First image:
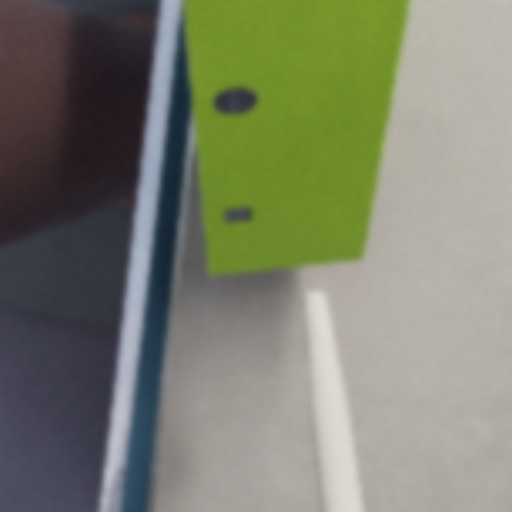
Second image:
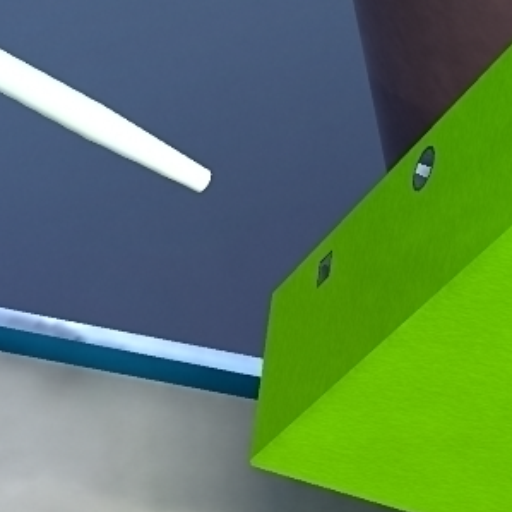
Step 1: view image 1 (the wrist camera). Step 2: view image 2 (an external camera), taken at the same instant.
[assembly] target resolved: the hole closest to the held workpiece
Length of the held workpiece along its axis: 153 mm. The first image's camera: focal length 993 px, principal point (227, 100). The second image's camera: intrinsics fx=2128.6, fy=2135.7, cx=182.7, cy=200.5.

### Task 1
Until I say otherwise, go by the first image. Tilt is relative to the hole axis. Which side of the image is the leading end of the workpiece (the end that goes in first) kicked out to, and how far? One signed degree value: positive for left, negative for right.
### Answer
-2°

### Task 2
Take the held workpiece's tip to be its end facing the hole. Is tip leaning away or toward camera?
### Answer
away

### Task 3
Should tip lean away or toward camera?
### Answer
toward

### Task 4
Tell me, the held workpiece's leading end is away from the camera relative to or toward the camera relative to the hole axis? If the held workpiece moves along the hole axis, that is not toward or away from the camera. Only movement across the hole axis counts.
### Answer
Away
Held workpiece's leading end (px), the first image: (313, 295)
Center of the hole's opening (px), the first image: (235, 101)
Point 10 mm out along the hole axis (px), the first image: (242, 158)
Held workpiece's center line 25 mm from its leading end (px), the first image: (335, 466)
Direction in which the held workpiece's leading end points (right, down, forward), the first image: [-0.04, -0.65, 0.76]
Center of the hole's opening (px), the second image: (423, 168)
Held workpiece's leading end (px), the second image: (206, 182)
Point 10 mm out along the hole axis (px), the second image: (357, 146)
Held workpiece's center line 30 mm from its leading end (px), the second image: (19, 80)
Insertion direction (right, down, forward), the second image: [0.92, 0.30, 0.24]
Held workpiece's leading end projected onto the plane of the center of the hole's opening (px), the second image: (391, 243)
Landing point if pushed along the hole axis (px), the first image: (286, 130)
